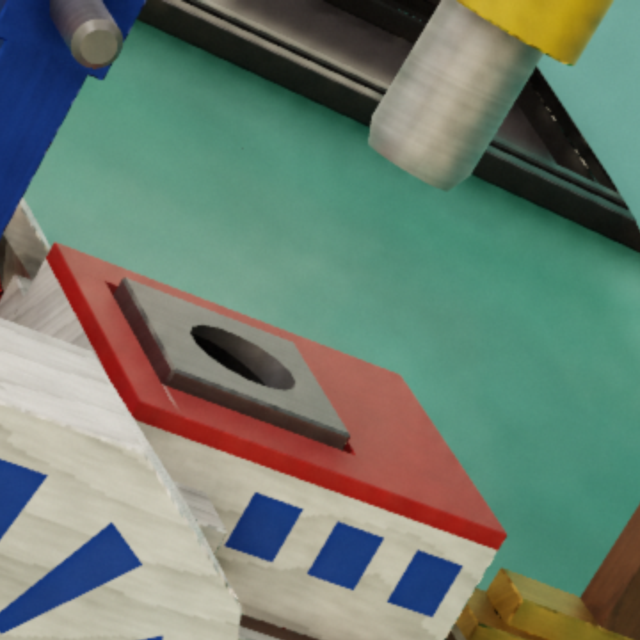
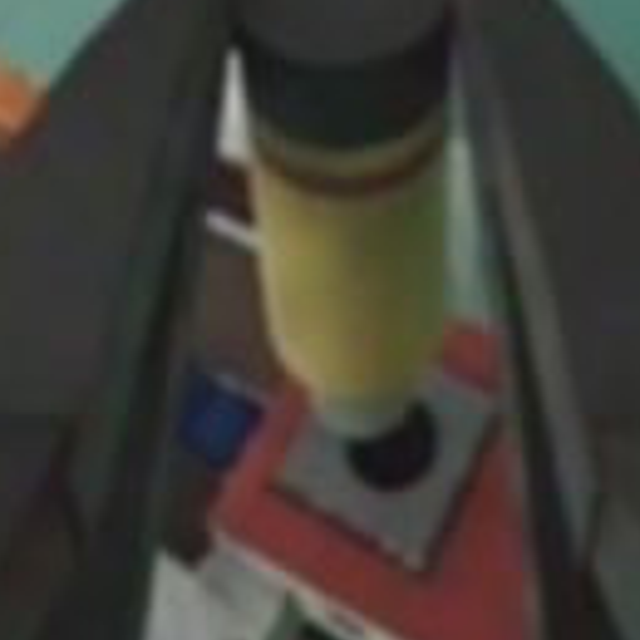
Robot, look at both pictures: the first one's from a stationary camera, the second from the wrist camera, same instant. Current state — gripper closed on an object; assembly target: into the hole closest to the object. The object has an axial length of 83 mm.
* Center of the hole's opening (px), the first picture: (243, 357)
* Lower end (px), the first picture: (408, 166)
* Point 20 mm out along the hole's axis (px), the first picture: (319, 223)
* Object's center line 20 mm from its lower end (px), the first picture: (492, 27)
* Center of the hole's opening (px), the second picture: (391, 439)
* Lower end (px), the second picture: (363, 393)
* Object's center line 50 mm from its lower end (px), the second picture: (351, 172)
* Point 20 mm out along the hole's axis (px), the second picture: (373, 381)
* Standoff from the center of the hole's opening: 32.8 mm
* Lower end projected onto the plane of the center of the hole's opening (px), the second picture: (394, 489)
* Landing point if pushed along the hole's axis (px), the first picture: (281, 388)

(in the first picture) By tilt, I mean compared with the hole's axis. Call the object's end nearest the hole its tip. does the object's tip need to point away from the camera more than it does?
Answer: yes

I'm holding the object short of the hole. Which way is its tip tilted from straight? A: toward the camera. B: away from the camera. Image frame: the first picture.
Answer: A

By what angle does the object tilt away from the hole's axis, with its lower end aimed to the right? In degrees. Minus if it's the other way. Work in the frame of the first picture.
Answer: -1

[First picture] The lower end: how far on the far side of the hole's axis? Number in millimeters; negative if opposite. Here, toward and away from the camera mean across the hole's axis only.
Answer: -3.5

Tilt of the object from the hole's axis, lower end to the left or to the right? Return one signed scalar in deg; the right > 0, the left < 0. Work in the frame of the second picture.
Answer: -7

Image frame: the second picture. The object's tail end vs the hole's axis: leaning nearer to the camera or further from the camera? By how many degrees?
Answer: Further, 1°
